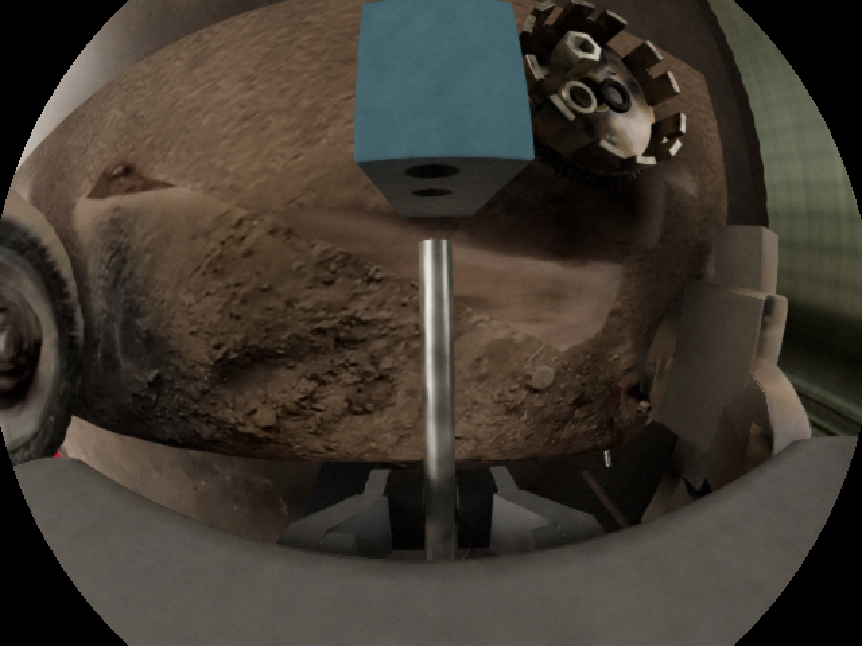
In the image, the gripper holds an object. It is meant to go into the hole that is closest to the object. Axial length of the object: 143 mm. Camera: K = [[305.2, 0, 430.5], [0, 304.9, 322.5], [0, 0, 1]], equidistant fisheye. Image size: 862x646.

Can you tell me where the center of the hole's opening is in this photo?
[432, 171]

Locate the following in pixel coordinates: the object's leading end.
[435, 243]

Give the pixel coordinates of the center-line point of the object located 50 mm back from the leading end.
[438, 431]

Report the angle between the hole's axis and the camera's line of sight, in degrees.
74.3 degrees

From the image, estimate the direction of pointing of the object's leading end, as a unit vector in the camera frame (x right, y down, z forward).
[-0.02, -1.00, 0.01]

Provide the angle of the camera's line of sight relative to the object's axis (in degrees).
74.3 degrees

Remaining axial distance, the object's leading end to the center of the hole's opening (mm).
19.8 mm

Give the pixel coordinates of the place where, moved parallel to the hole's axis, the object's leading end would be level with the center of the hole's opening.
[432, 171]

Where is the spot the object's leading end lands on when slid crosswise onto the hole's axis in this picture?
[434, 243]

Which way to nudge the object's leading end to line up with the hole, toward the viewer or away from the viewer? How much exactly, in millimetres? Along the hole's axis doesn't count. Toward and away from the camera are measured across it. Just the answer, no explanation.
Away, 0.3 mm

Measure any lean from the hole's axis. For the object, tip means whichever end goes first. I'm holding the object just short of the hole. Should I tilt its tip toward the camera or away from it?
Toward the camera.

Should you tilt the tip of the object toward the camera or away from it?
toward

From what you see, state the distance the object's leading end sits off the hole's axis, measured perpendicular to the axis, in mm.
0.4 mm
